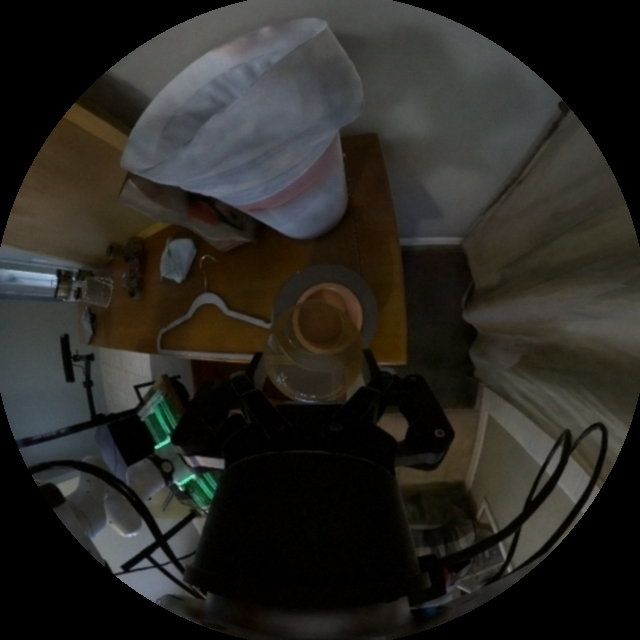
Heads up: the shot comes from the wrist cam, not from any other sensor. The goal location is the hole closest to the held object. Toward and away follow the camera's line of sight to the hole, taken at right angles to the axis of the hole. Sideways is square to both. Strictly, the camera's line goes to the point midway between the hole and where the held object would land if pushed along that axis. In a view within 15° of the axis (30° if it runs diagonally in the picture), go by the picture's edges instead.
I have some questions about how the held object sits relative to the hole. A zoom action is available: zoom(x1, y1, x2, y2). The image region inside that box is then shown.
zoom(250, 240, 450, 440)
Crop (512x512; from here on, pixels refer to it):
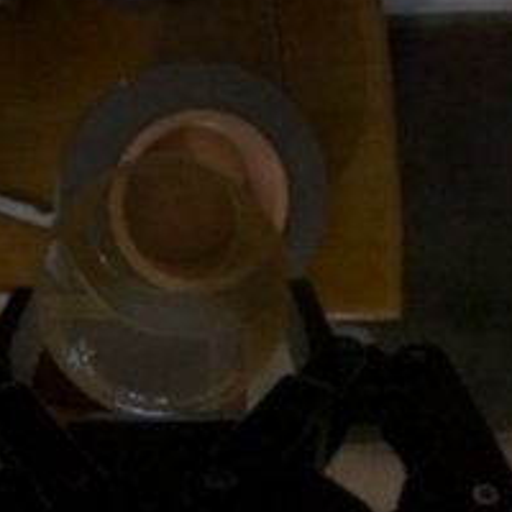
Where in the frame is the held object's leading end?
(164, 225)
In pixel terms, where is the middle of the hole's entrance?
(202, 203)
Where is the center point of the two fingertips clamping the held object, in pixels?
(161, 295)
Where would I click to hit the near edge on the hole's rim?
(134, 162)
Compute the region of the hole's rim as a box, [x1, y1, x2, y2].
[122, 122, 276, 281]
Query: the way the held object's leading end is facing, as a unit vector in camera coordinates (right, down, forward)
[-0.01, -0.30, 0.95]
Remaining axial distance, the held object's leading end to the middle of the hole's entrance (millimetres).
Unclear at this size: roughly 9 to 40 mm. A closer look would settle it.
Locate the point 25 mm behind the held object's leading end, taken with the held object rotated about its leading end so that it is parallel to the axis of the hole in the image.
(177, 235)
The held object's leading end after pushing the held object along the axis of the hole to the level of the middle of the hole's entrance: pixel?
(149, 213)
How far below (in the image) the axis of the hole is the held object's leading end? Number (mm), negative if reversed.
+18.5
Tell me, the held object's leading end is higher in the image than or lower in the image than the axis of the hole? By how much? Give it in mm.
18.5 mm lower
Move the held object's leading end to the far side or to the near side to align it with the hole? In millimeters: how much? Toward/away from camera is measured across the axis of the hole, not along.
21.6 mm to the far side
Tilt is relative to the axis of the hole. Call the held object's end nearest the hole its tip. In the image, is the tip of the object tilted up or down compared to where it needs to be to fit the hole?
up
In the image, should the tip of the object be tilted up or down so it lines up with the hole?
down
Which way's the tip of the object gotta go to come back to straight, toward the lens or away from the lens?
Toward
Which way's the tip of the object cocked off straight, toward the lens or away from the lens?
Away
